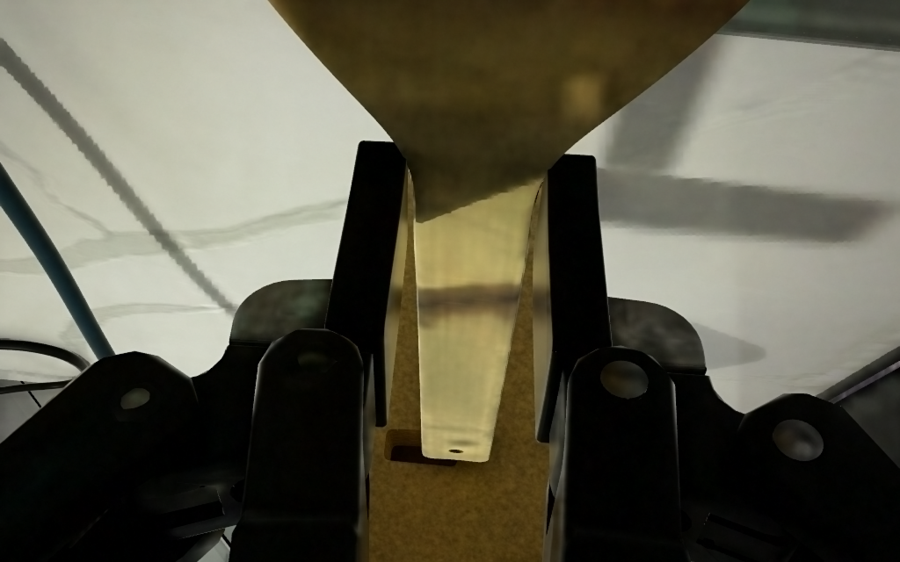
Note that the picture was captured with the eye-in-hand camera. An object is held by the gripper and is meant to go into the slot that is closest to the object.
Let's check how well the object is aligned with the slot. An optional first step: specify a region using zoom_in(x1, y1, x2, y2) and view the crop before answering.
zoom_in(350, 280, 600, 530)
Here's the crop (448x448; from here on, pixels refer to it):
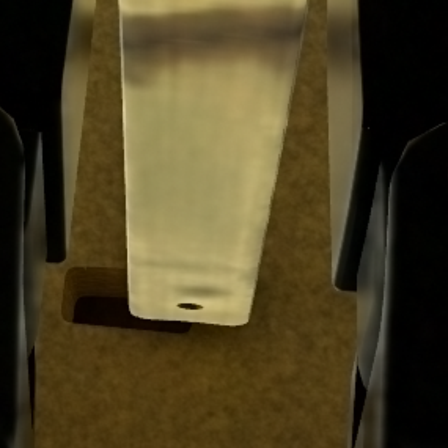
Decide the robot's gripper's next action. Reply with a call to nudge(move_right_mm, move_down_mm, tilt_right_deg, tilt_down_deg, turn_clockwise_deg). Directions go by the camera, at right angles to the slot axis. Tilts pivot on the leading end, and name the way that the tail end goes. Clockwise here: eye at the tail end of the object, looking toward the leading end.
nudge(-11.6, -1.1, 0, 4, 1)
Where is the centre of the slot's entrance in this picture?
[128, 298]
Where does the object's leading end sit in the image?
[190, 302]
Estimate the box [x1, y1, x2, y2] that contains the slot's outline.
[61, 266, 195, 333]
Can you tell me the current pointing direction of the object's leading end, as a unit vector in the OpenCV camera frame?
[-0.01, 0.40, 0.92]
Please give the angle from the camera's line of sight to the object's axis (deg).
13 degrees
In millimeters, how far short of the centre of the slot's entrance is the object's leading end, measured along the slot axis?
Hard to tell from nearly end-on: roughly 0 to 26 mm. A look from the side would help.
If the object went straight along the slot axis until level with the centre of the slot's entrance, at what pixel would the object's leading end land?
[189, 304]
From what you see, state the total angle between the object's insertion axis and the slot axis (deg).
4 degrees
